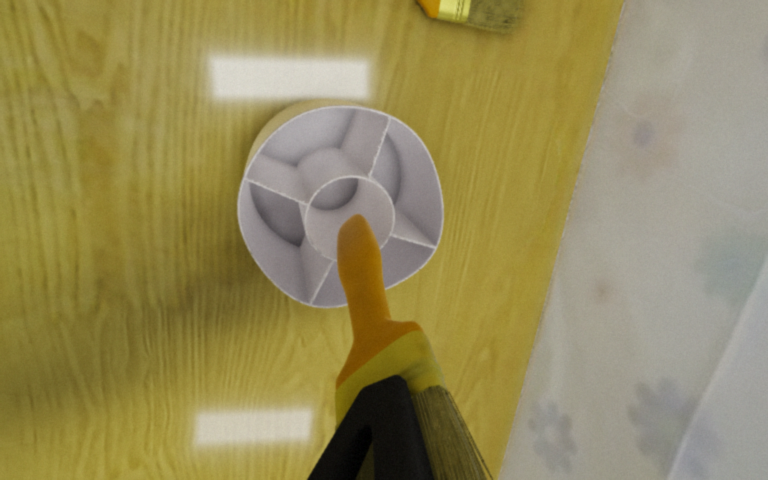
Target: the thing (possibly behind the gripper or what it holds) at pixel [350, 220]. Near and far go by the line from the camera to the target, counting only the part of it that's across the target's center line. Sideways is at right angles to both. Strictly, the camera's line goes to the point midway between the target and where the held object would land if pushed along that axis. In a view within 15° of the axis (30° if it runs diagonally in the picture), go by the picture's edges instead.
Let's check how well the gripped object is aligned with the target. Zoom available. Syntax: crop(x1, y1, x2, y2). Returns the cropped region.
crop(280, 150, 440, 310)
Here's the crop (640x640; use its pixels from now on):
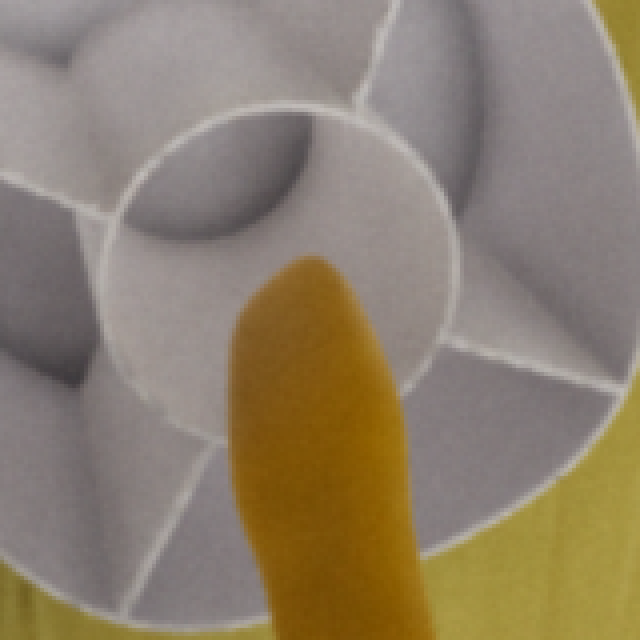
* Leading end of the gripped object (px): (284,287)
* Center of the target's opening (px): (282,282)
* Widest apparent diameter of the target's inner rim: 348 px
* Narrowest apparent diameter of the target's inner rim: 327 px
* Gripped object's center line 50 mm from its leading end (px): (320,464)
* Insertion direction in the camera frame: [-0.24, -0.34, 0.91]
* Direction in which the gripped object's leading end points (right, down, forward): [-0.15, -0.44, 0.89]
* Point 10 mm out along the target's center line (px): (295,304)
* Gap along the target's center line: 3 mm
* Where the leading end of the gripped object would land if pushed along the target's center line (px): (281,281)
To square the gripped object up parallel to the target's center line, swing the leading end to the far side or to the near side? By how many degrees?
Far side, 3 degrees
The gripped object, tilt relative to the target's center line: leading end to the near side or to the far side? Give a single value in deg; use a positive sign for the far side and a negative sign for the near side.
-3
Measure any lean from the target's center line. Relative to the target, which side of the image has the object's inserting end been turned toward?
Right
